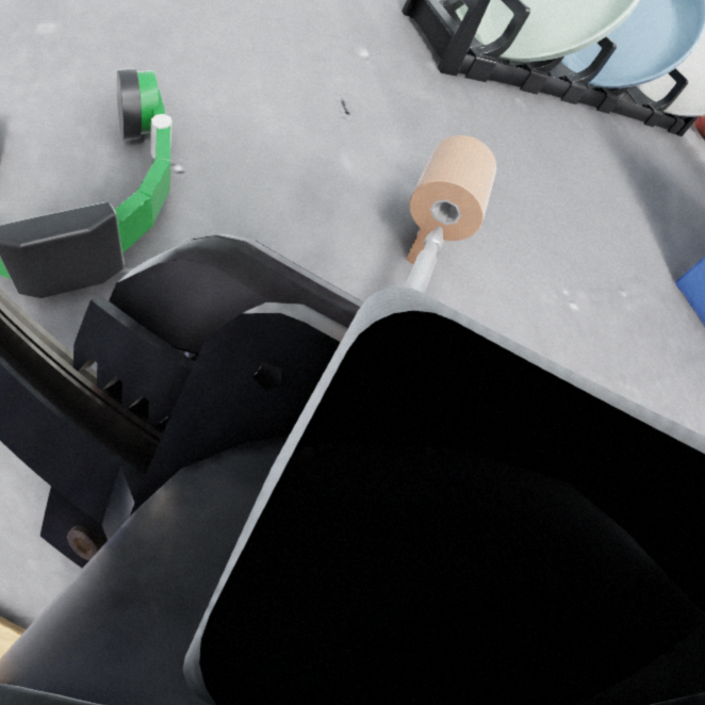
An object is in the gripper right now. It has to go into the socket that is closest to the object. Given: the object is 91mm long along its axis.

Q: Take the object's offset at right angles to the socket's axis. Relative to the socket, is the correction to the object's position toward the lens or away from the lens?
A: Toward the lens
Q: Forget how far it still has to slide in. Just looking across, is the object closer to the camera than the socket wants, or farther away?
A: farther away
